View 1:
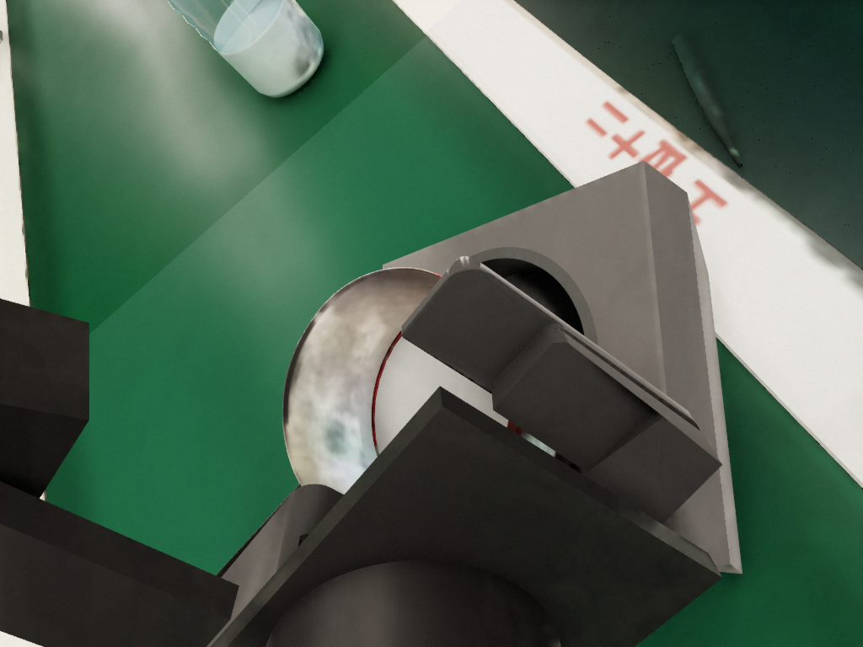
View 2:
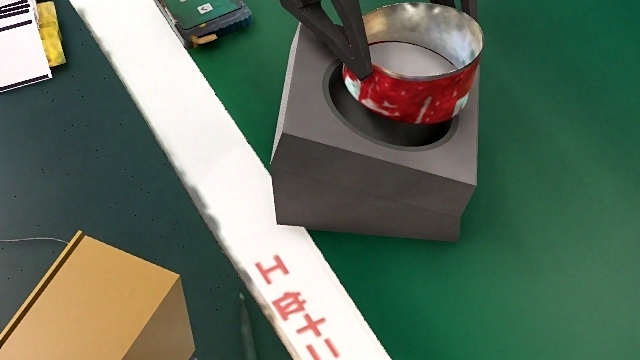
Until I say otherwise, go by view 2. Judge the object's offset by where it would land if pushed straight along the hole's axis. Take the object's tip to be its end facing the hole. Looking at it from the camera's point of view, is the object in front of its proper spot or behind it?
behind

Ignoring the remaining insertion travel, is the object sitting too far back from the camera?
Yes.

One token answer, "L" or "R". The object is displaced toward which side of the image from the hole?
R

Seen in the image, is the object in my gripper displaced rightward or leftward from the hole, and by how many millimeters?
Rightward, 4.1 mm

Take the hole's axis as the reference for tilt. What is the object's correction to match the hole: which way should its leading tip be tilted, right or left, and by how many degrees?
Left, 6 degrees

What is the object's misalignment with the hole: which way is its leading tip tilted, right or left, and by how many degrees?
Right, 6 degrees

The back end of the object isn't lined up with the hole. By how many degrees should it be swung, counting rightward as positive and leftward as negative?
+6°
